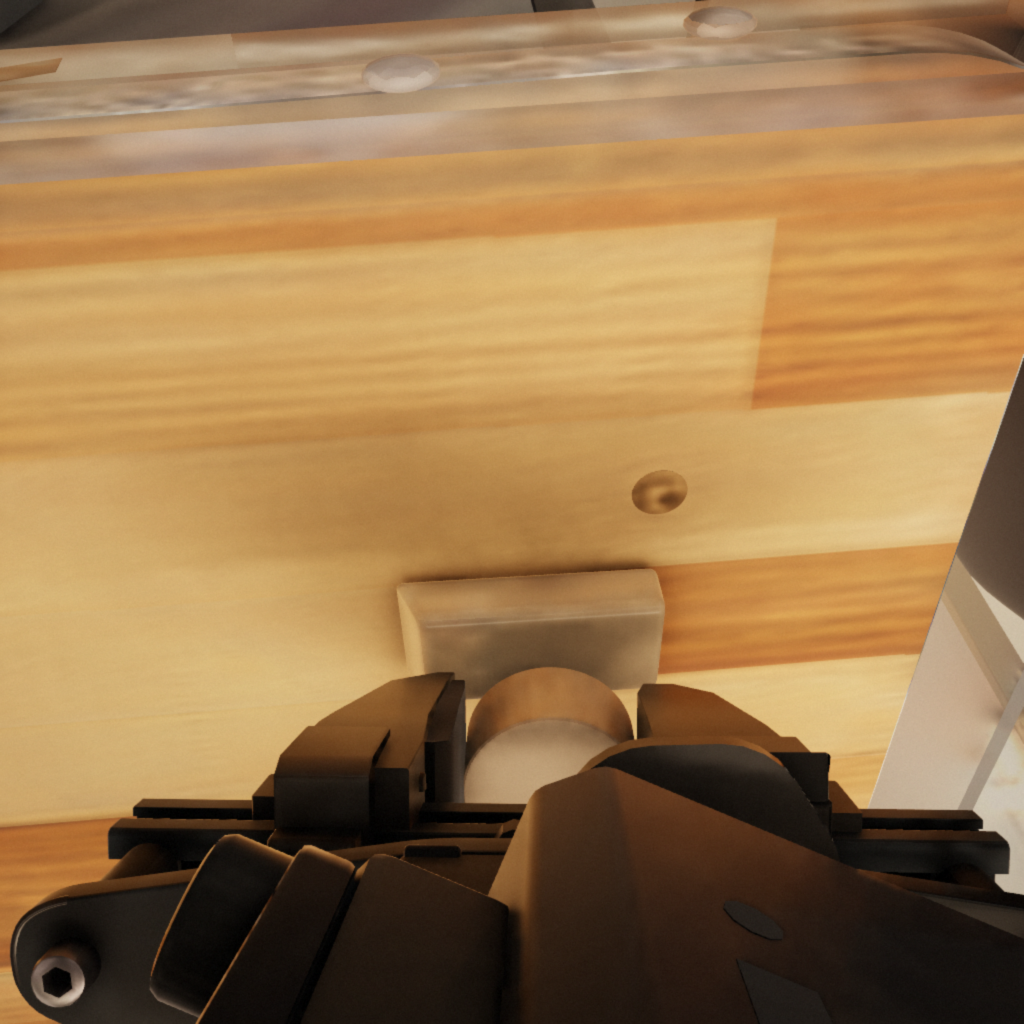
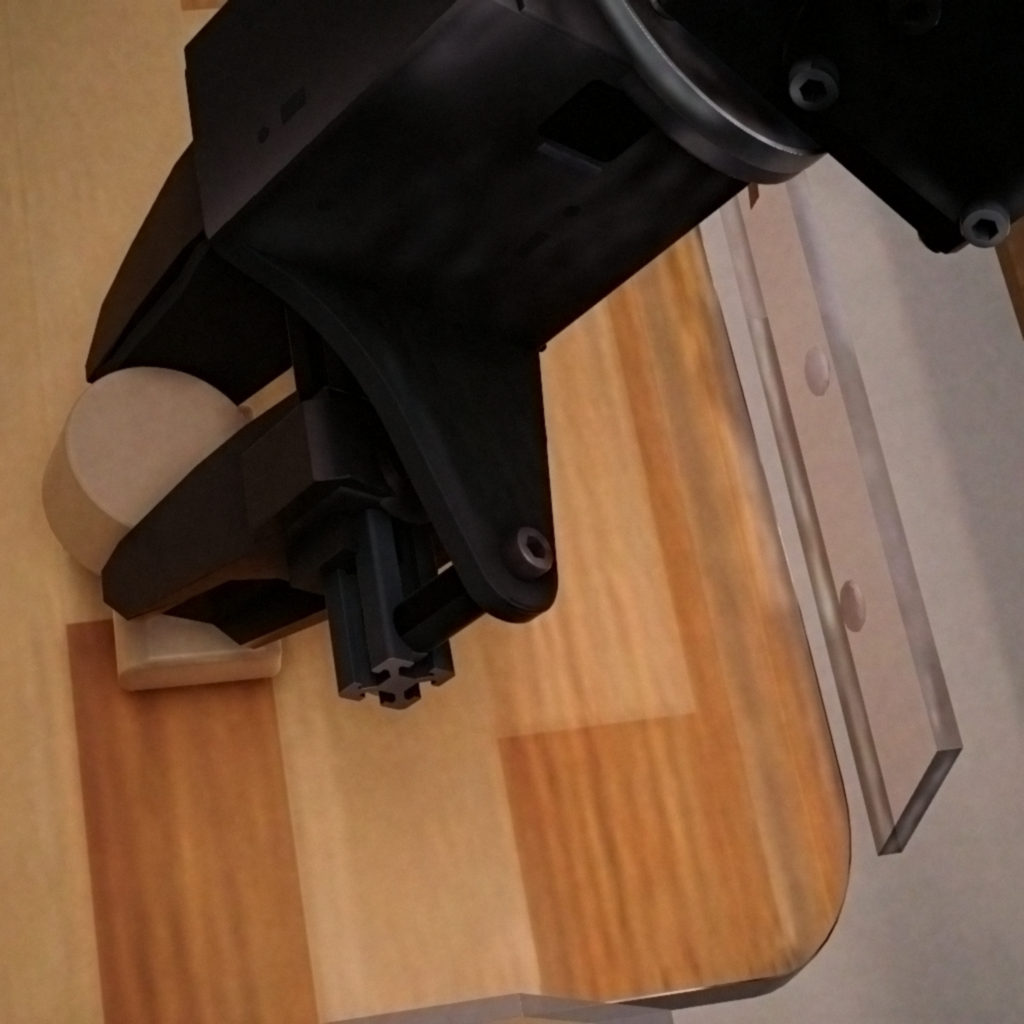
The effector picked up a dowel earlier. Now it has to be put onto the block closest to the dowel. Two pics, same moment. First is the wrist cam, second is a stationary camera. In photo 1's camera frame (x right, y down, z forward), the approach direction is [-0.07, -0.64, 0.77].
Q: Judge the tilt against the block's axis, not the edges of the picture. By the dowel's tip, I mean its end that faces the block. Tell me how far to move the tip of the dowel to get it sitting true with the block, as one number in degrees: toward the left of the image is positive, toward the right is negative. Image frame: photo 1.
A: 3°
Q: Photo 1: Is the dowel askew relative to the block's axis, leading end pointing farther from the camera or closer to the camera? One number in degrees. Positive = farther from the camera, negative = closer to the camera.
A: 18
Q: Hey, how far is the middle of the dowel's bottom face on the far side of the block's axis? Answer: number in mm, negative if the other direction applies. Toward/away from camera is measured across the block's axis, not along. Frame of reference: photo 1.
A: 7
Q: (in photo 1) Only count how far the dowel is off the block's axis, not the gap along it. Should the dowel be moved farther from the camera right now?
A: No
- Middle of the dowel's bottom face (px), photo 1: [549, 736]
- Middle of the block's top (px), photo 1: [542, 659]
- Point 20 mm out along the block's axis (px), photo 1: [555, 760]
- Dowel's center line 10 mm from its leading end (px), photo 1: [551, 775]
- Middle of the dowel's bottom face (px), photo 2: [138, 504]
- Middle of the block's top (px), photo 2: [192, 529]
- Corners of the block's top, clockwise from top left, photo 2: [107, 410], [251, 399], [280, 653], [129, 667]
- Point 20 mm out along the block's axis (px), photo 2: [190, 467]
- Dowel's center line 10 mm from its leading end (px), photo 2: [157, 466]
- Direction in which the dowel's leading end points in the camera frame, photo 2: [-0.40, 0.50, 0.77]
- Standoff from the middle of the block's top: 10 mm
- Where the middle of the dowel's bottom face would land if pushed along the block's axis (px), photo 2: [141, 535]
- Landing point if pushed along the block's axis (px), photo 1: [544, 688]
